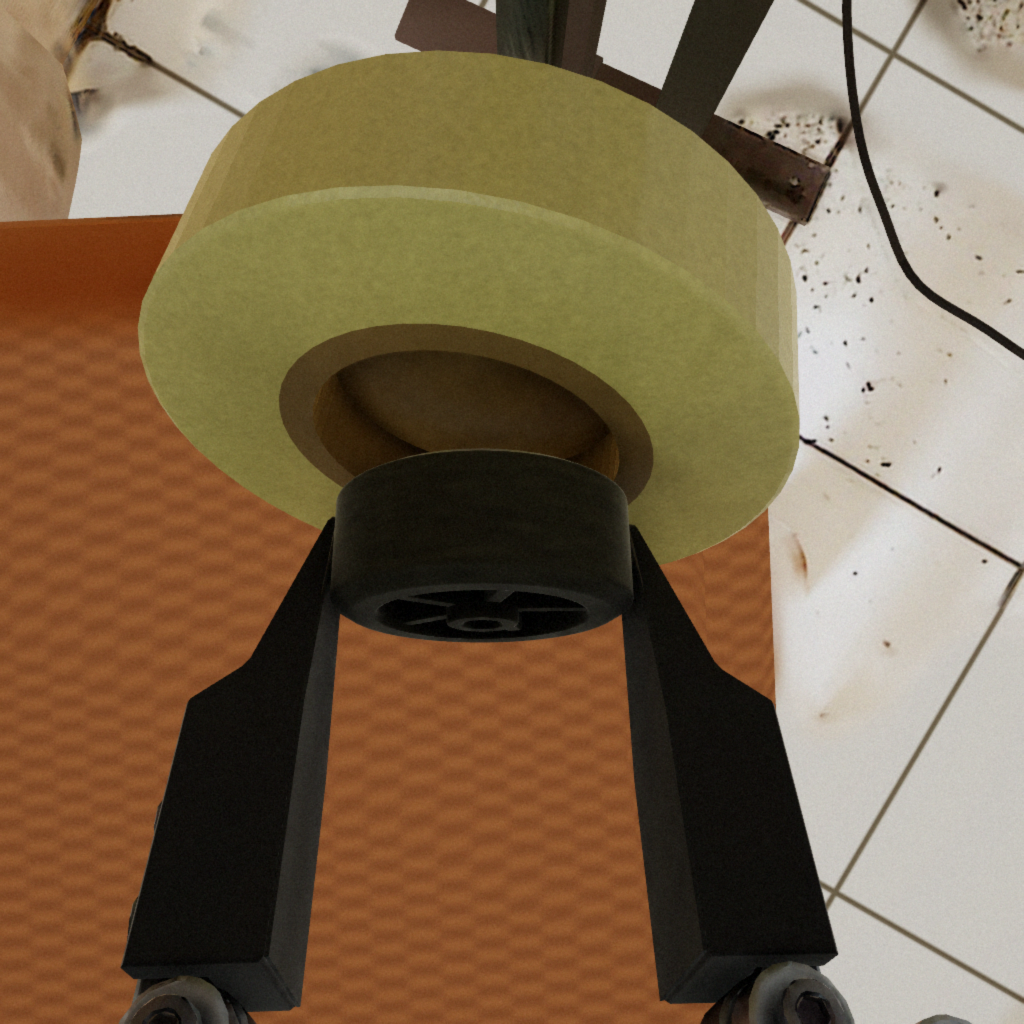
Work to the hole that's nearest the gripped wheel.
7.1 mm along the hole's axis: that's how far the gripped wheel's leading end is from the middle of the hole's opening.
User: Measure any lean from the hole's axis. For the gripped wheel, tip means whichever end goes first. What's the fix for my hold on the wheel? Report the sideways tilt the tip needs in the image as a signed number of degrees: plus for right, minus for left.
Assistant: 10°
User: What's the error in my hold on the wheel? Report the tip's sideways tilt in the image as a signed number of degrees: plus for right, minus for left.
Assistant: -10°
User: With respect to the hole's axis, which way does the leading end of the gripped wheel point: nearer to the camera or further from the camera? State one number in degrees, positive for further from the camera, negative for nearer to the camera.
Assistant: -6
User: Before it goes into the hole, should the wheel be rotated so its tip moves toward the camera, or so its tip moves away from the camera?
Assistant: It should be rotated so its tip moves away from the camera.
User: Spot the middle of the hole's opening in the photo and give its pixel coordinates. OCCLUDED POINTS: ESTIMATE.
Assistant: [465, 450]
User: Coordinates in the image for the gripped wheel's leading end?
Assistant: [482, 494]
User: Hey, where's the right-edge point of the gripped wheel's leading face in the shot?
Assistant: [611, 498]
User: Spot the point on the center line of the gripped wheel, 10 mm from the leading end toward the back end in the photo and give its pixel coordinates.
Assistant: [482, 561]
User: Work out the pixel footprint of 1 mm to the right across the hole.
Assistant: 6.8
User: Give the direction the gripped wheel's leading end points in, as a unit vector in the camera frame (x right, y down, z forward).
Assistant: [-0.01, -0.94, 0.35]
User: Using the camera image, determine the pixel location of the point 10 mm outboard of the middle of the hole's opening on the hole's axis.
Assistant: [453, 509]
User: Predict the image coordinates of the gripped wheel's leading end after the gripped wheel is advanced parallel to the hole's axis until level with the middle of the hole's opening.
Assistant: [490, 452]
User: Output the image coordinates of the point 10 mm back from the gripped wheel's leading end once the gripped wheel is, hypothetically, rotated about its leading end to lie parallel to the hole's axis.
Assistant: [471, 556]
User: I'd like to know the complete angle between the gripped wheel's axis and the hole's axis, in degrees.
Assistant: 12
